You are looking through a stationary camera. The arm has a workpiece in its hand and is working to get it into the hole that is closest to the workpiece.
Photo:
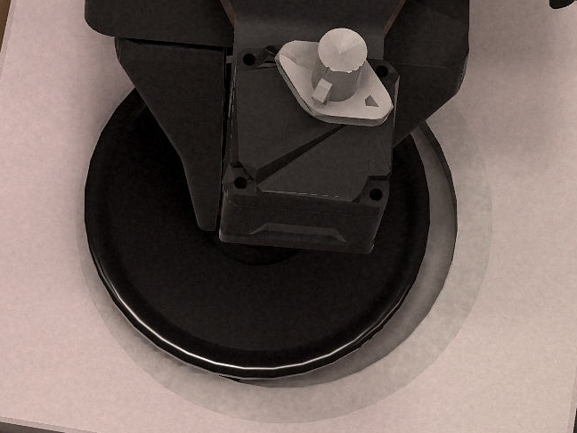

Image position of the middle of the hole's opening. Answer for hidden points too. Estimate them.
[284, 216]
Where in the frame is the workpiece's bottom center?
[257, 209]
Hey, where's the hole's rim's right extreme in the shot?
[457, 217]
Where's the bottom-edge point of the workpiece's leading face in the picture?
[256, 380]
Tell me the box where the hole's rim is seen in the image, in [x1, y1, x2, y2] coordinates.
[111, 51, 457, 387]
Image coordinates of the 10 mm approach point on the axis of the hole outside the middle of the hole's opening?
[284, 206]
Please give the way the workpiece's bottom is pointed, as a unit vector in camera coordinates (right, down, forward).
[-0.10, 0.23, 0.97]
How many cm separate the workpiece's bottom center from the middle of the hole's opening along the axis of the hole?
Can't tell exactly when looking along the axis: about 0.00 to 2.30 cm. A look from the side would settle it.
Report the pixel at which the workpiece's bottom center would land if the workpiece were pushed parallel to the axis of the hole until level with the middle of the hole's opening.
[257, 213]
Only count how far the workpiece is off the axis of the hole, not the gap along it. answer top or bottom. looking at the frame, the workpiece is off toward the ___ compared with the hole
top
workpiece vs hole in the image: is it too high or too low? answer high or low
high
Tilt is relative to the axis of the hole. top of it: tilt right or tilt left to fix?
left
